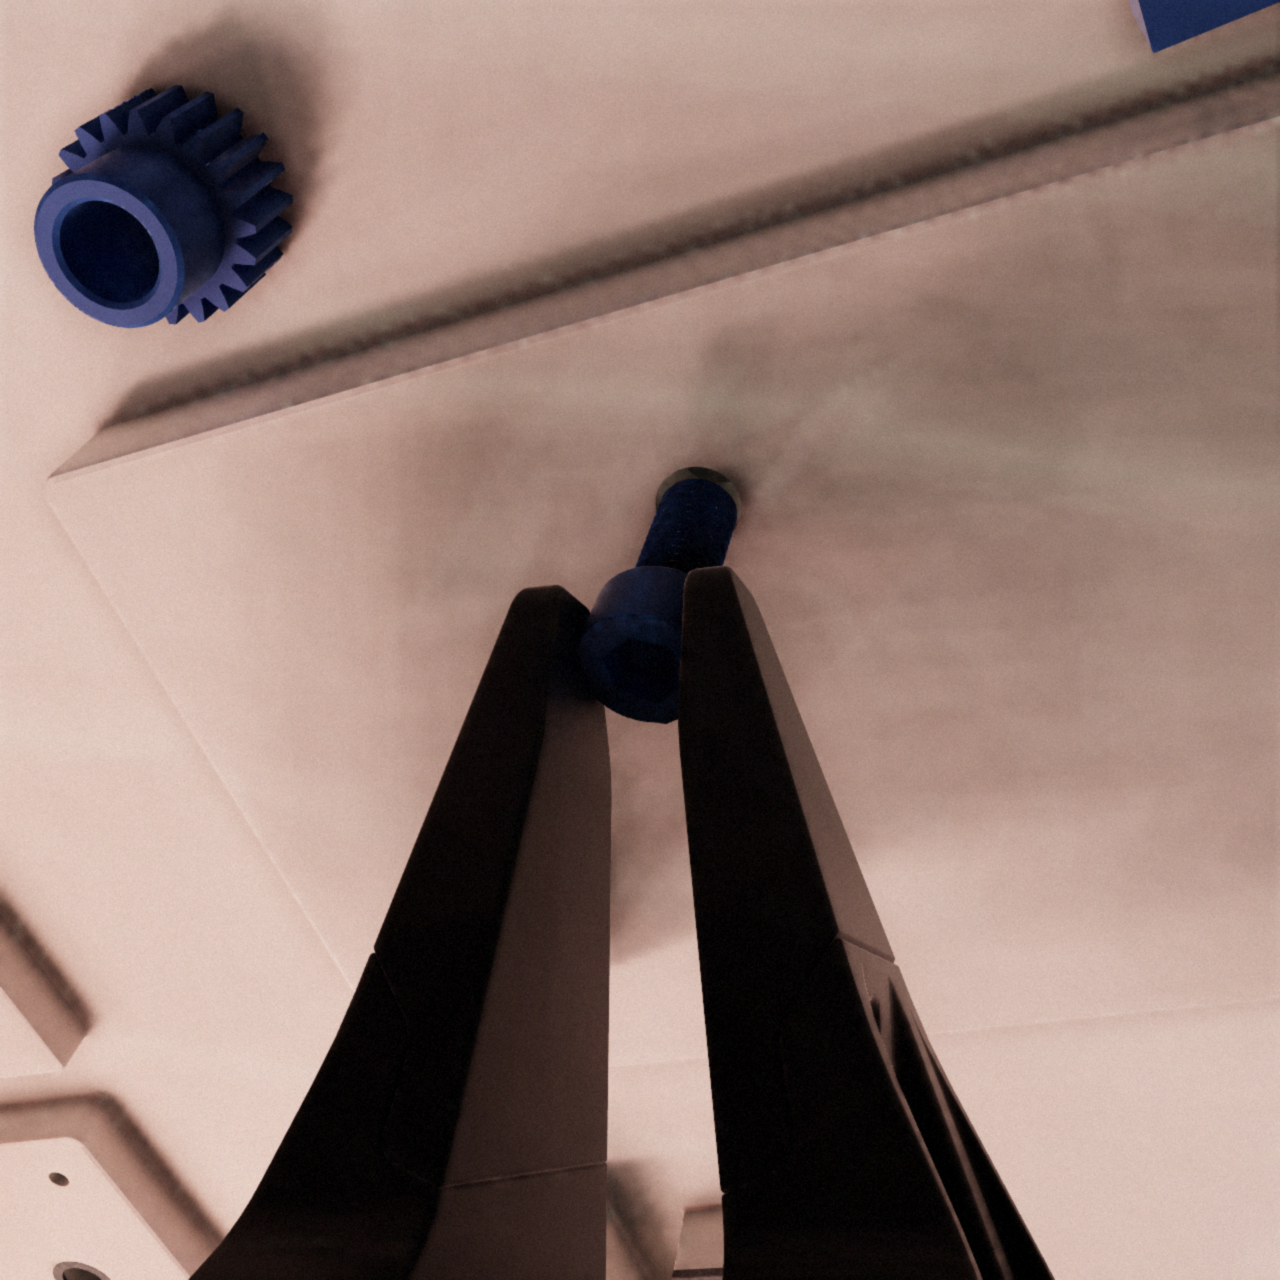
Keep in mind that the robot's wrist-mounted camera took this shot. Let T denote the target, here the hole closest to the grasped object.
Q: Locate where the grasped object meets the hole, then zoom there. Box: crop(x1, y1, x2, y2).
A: crop(520, 420, 830, 730)
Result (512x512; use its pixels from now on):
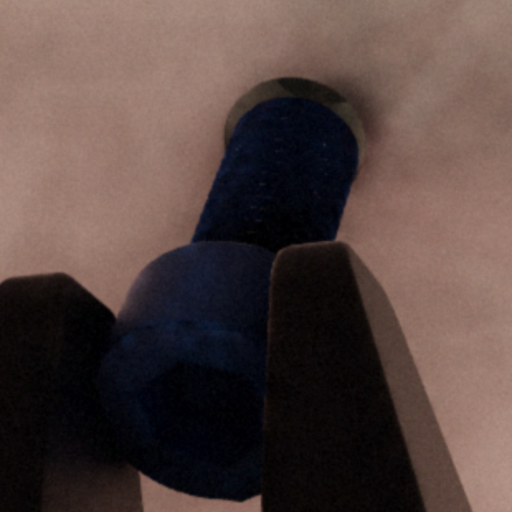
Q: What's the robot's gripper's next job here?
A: Swing the grasped object's rear end 3.9 deg toward the viewer, pivoting on its leading end. Then push it straight in.
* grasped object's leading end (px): (296, 147)
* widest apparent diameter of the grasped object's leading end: 129 px
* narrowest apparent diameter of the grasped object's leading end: 106 px
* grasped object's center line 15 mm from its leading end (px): (247, 281)
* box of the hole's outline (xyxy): [225, 79, 364, 203]
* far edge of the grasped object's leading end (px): (280, 198)
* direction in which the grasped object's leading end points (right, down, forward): [0.22, -0.59, 0.77]
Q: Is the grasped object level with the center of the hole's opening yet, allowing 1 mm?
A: yes
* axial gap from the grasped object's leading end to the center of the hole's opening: 0.1 cm
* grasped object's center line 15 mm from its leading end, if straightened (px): (258, 269)
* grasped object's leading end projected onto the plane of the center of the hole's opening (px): (298, 141)
